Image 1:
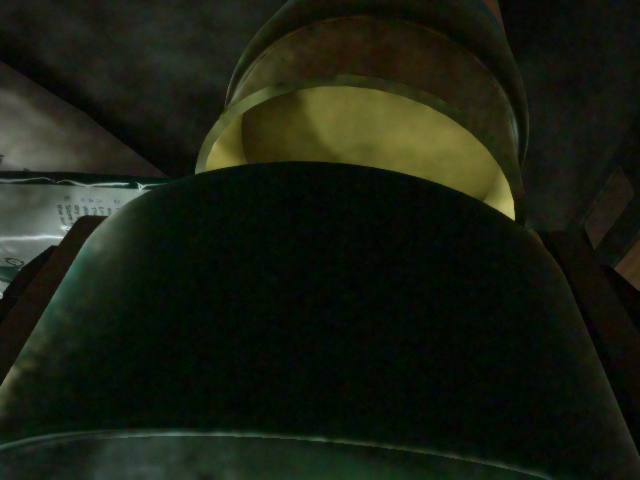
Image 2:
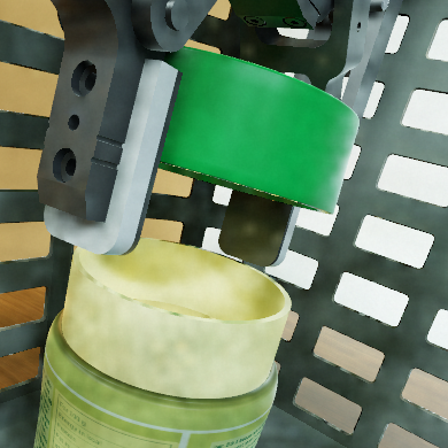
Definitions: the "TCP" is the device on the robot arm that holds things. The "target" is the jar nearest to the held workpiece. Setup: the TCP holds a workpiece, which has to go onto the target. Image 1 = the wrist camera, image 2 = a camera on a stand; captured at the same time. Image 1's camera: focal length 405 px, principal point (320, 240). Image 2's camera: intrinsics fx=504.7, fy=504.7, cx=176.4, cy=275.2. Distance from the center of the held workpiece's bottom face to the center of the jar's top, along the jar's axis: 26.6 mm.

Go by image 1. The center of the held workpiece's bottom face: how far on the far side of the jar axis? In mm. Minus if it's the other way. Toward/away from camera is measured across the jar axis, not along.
-0.6
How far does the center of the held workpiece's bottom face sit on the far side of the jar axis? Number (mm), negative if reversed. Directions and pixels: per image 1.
-0.6
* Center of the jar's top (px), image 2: (183, 272)
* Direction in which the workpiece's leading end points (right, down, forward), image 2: [-0.27, 0.95, 0.17]
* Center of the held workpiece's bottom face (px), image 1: (316, 354)
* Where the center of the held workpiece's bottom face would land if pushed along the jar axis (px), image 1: (346, 227)
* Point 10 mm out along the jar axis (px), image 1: (338, 270)
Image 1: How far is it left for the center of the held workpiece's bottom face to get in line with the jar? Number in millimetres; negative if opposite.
-0.4
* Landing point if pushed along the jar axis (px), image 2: (181, 272)
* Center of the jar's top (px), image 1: (348, 229)
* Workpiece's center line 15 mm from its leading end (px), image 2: (219, 121)
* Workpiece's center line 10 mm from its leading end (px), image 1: (311, 423)
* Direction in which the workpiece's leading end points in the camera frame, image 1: [0.06, -0.71, 0.70]
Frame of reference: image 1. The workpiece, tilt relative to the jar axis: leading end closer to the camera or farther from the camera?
Farther
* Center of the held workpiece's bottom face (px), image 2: (203, 178)
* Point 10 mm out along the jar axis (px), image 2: (191, 239)
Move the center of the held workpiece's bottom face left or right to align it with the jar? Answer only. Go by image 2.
Right
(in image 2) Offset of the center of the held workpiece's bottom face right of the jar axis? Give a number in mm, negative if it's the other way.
-0.7
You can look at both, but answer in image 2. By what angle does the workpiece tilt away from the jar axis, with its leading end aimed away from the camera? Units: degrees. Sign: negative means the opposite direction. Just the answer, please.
-9
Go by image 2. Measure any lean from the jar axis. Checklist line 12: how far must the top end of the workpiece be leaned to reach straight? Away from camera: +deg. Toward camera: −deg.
-9°
